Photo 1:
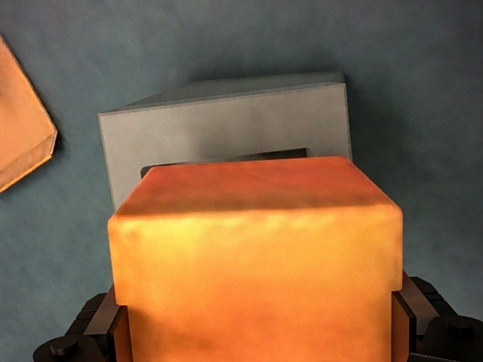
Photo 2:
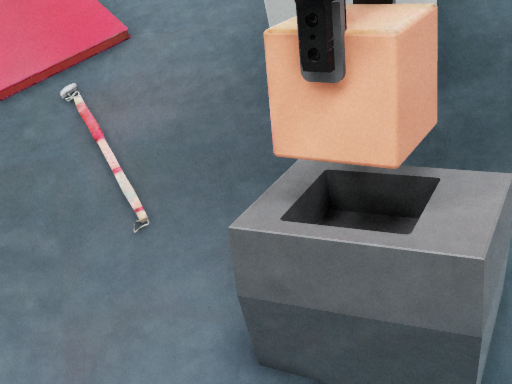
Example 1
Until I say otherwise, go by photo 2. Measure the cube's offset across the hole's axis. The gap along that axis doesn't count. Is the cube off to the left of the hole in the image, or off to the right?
It's off to the left.

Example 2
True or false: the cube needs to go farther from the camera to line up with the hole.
False

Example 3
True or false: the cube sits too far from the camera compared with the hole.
True

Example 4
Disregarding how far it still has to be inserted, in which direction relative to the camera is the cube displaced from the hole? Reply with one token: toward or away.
away

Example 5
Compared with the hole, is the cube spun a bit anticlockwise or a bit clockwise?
clockwise

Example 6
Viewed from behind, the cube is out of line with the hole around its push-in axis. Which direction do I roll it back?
Counterclockwise
